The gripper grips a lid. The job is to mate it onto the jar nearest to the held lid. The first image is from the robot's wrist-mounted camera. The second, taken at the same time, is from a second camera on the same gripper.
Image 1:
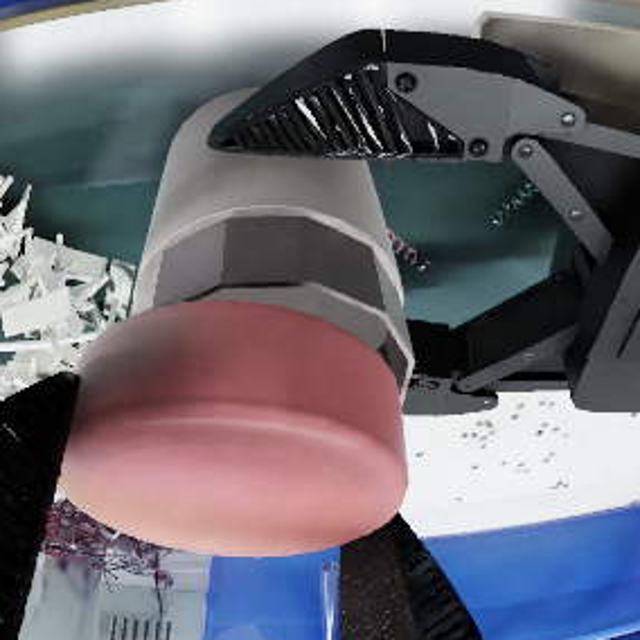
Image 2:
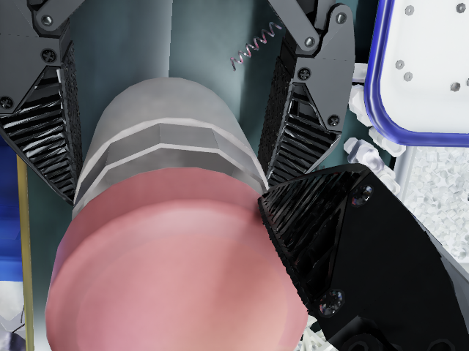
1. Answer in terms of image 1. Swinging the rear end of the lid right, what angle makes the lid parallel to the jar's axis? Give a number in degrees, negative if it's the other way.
1.6
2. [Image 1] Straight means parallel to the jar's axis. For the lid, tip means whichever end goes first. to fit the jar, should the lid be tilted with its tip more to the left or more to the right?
left
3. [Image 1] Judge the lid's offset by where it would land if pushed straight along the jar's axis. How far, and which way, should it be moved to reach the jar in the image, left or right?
8.4 mm right
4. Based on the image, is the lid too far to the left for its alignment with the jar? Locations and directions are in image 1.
Yes
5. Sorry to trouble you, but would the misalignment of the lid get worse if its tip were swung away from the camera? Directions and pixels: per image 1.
No
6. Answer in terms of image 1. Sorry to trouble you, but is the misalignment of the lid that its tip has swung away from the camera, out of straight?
No
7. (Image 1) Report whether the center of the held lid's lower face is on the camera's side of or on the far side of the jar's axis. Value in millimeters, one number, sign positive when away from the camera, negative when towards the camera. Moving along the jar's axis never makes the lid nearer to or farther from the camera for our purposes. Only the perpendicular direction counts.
0.8
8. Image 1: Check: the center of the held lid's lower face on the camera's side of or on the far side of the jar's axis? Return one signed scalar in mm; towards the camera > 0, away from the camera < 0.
-0.8
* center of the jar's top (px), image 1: (269, 389)
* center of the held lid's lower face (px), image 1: (234, 407)
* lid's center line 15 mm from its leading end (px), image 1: (230, 462)
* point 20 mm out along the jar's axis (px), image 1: (269, 458)
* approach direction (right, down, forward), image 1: [0.06, -0.69, 0.72]
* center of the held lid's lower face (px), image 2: (176, 272)
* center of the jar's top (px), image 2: (177, 242)
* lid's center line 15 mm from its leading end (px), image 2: (181, 299)
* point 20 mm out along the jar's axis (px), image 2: (180, 274)
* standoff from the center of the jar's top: 5.4 mm
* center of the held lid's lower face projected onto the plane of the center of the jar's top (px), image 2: (176, 264)
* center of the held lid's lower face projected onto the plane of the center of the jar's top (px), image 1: (235, 390)
